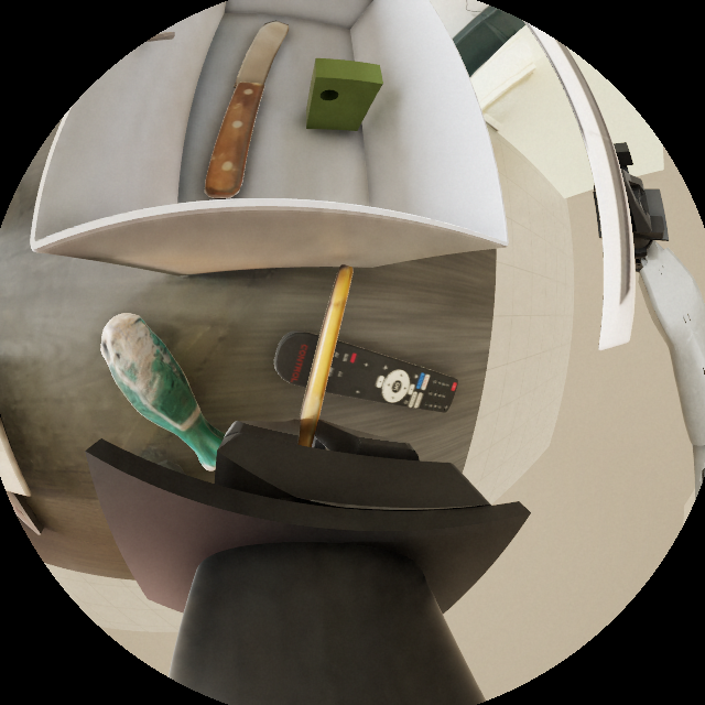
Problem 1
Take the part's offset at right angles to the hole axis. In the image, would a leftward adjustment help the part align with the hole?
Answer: Yes
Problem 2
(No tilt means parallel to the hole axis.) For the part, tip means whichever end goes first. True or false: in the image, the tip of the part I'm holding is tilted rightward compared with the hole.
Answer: True
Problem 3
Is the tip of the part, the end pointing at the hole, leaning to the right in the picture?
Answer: Yes
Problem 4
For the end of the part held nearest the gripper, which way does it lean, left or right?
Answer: left
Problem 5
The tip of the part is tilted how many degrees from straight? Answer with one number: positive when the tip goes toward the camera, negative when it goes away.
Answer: -7.3°
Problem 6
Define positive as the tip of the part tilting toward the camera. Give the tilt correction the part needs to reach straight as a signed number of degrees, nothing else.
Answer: 7.3
